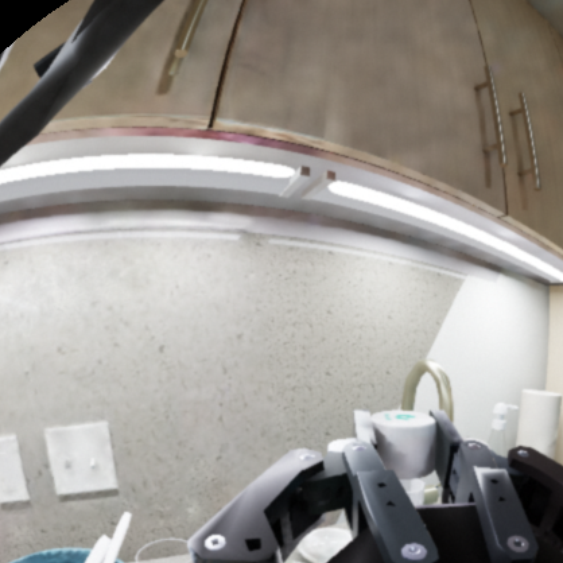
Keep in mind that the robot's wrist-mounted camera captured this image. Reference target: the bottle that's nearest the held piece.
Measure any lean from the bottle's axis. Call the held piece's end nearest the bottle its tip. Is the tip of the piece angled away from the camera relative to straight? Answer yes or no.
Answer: yes
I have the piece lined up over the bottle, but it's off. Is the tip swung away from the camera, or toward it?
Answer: Away from the camera.
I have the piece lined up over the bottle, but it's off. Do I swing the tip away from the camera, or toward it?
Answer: Toward the camera.
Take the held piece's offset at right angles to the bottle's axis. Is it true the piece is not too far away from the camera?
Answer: Yes
